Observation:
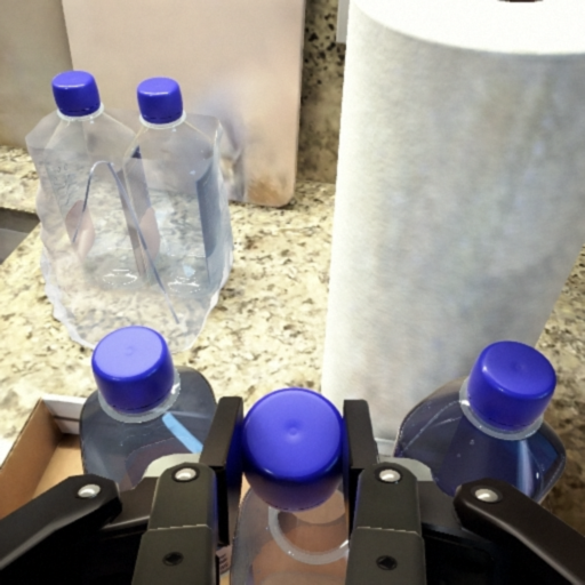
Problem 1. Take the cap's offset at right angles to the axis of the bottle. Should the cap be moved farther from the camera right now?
Yes
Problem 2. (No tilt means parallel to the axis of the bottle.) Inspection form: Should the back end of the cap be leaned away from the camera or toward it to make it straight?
The back end should be leaned 6° away from the camera.
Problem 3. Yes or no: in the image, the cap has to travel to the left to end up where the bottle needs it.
No
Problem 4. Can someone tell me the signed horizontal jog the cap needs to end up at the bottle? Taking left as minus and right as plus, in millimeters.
+8 mm
